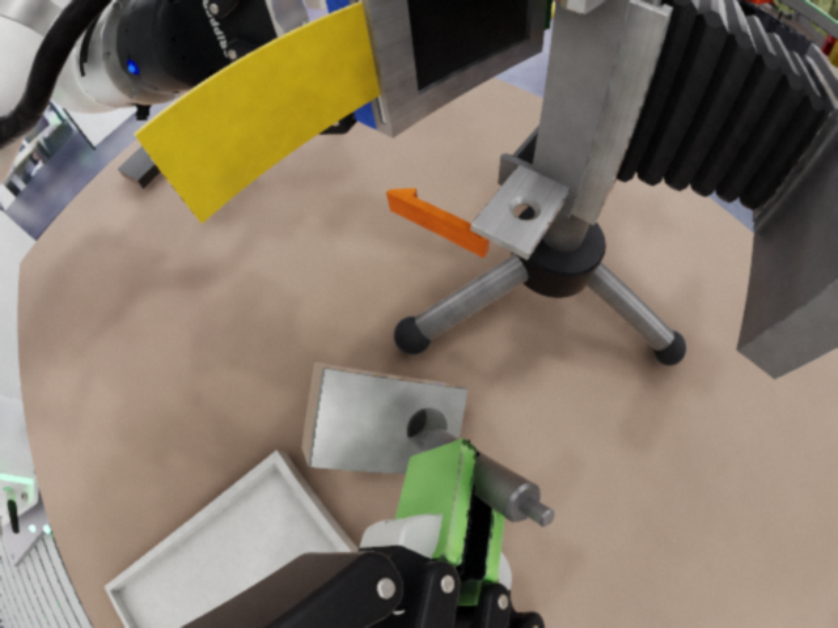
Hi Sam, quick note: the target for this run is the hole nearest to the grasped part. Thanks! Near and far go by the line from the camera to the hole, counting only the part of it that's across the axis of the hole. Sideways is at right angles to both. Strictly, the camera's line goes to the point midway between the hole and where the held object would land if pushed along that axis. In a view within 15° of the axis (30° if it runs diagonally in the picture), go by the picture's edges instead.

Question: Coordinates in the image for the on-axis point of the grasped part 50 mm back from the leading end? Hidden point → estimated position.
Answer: (503, 489)
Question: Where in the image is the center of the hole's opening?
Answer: (427, 429)
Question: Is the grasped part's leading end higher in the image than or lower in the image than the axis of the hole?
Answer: lower
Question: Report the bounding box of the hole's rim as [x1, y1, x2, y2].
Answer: [406, 407, 447, 450]
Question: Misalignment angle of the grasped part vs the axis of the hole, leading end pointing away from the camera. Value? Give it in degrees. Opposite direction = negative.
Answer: -4
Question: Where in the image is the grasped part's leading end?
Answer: (426, 435)
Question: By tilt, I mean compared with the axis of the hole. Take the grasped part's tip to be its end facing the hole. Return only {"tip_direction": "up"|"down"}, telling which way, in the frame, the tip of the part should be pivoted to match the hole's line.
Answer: {"tip_direction": "down"}
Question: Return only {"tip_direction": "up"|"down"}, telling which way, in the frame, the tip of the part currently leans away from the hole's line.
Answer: {"tip_direction": "up"}
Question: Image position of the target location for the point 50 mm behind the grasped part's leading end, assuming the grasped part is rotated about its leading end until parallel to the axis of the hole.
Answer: (500, 477)
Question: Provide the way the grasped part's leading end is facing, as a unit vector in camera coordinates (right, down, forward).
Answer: [-0.42, -0.04, 0.91]
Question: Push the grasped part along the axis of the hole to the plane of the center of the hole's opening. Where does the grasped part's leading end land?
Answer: (421, 433)
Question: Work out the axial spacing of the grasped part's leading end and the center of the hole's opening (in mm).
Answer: 4.9 mm
